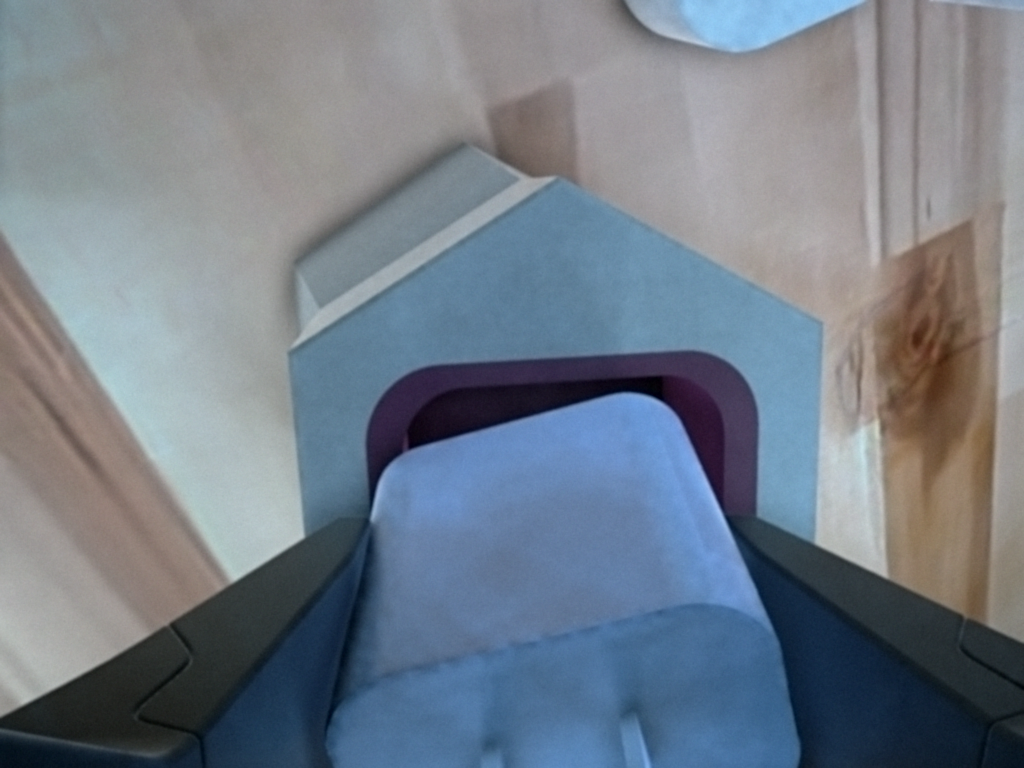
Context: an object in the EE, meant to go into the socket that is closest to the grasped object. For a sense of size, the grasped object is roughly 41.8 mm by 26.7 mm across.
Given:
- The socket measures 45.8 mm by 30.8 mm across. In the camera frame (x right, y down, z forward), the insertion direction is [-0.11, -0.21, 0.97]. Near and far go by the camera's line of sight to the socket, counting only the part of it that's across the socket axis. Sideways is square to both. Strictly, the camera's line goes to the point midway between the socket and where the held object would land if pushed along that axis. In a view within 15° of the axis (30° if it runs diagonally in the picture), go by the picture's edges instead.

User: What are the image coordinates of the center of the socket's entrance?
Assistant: (567, 486)

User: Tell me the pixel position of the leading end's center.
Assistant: (540, 505)

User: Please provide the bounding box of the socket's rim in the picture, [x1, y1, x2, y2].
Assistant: [403, 375, 724, 594]

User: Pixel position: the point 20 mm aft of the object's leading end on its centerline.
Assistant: (550, 598)

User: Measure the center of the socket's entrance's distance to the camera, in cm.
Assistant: 12.9 cm

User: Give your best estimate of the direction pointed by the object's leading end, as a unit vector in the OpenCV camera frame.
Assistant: [-0.03, -0.40, 0.91]

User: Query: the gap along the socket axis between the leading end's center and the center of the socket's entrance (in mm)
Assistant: 6.6

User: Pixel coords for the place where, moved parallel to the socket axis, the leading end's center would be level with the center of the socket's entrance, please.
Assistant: (534, 489)

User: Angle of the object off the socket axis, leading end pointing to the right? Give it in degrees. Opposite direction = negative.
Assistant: 9

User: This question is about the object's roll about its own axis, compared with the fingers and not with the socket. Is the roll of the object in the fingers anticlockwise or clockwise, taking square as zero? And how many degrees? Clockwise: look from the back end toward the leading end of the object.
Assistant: 17° anticlockwise

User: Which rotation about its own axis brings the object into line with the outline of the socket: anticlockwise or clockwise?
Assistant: clockwise

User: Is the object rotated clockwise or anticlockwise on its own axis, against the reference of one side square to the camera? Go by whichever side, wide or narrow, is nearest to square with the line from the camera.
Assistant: anticlockwise

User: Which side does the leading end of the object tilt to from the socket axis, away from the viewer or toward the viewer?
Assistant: toward

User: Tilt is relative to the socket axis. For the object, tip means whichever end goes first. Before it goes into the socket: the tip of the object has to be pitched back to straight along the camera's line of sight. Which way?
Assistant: Away from the lens

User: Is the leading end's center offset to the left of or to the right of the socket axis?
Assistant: left

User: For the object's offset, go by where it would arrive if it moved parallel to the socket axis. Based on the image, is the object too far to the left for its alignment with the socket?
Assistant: Yes
